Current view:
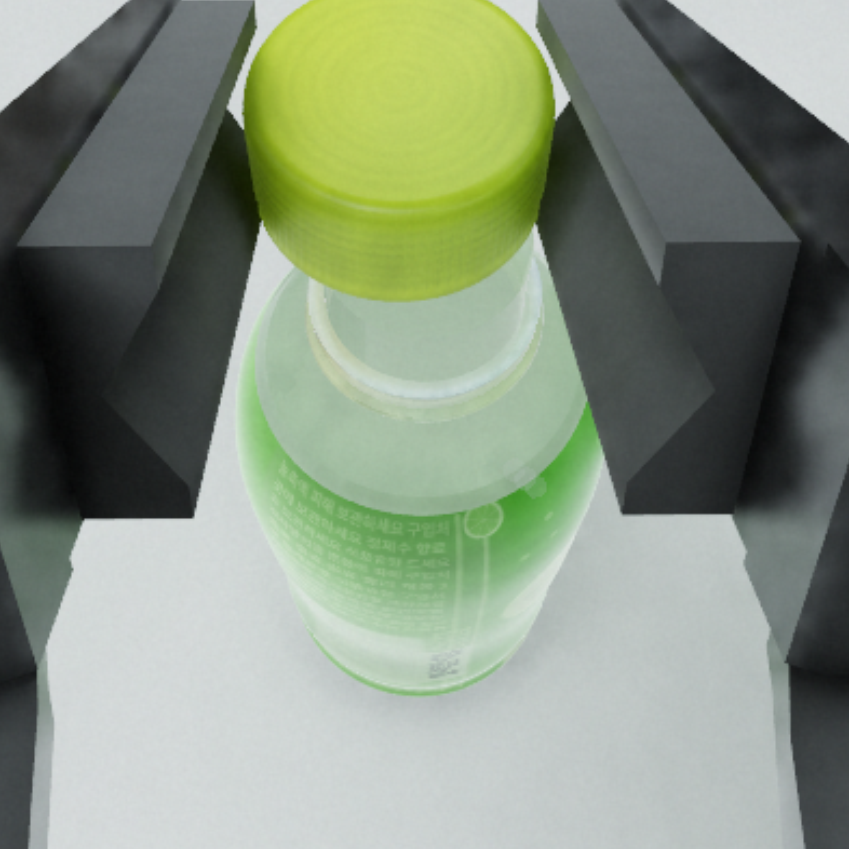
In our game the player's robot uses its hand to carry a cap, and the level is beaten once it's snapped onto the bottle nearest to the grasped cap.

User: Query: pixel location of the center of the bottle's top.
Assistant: [425, 241]
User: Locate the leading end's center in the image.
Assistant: [399, 179]
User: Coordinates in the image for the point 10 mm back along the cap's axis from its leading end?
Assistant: [398, 109]
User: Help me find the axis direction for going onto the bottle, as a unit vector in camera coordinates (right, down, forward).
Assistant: [0.01, 0.31, 0.95]
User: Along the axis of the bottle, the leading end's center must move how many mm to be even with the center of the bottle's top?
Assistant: 14.2 mm
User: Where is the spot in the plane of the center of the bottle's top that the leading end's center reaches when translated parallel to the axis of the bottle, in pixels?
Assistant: [400, 254]
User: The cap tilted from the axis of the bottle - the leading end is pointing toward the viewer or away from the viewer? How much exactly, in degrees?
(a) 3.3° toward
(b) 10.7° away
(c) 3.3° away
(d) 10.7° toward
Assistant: a
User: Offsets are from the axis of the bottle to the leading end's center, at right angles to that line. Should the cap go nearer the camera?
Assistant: No
